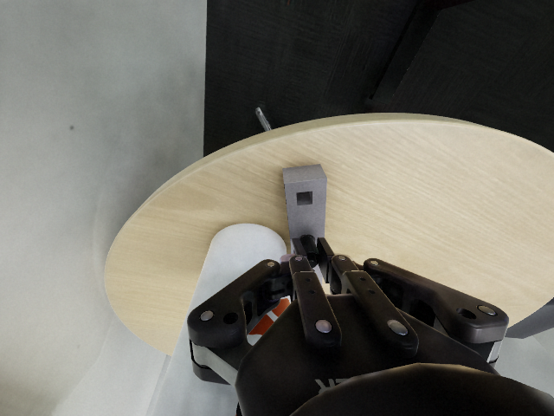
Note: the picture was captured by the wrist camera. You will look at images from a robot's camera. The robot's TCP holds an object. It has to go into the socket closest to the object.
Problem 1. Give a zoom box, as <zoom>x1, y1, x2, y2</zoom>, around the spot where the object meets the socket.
<zoom>250, 190, 350, 290</zoom>
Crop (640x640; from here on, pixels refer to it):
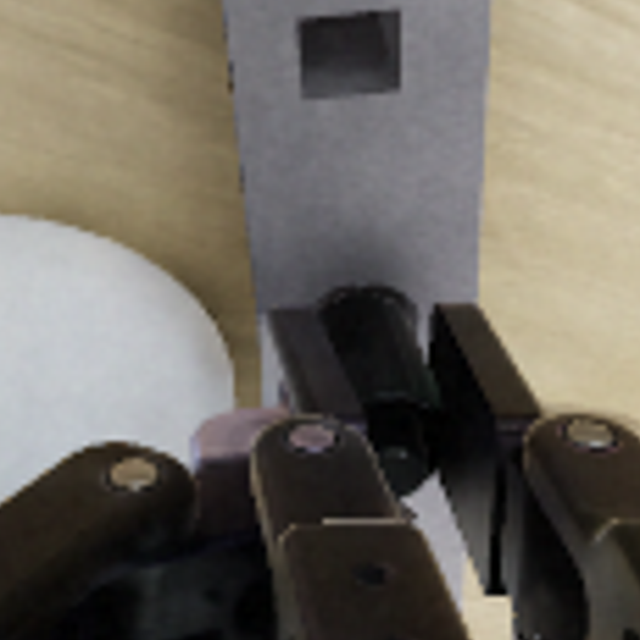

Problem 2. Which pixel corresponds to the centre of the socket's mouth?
[359, 326]

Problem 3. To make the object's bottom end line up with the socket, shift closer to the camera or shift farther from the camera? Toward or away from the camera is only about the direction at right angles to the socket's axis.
Farther

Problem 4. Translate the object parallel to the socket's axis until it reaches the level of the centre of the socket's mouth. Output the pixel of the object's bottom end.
[353, 308]

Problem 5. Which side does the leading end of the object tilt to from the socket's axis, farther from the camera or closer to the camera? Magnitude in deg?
Farther, 7.1°

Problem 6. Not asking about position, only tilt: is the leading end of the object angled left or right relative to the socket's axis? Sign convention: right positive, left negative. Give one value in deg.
-1.3

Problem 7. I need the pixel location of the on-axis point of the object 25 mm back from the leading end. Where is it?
[387, 460]

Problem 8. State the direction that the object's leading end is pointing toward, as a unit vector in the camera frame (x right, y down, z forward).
[-0.02, -0.50, 0.87]

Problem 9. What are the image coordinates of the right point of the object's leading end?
[411, 324]

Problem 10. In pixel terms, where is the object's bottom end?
[358, 334]

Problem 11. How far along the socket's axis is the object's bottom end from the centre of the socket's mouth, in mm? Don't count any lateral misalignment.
5.2 mm

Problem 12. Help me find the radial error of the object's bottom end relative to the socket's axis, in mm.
4.0 mm
